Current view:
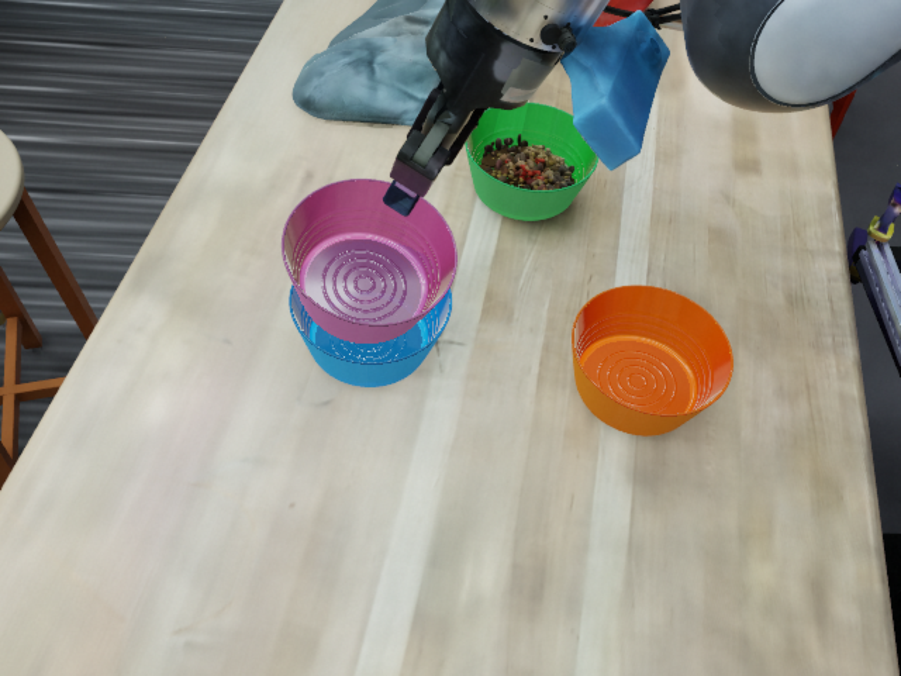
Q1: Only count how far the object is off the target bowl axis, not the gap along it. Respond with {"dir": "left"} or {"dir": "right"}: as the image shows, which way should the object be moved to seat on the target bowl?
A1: {"dir": "right"}
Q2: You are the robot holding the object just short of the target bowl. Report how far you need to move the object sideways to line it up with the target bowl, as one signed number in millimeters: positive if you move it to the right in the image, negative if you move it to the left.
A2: +6 mm
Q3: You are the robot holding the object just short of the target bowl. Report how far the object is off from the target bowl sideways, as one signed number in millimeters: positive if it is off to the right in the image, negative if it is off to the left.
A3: -6 mm
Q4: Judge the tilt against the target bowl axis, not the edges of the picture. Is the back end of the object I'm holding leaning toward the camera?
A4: Yes.
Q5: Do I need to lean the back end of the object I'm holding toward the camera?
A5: No.
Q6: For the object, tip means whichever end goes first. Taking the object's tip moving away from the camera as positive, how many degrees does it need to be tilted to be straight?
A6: -8°
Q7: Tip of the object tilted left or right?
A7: Left
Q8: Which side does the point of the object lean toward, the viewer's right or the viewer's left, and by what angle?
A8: The viewer's left, 6°
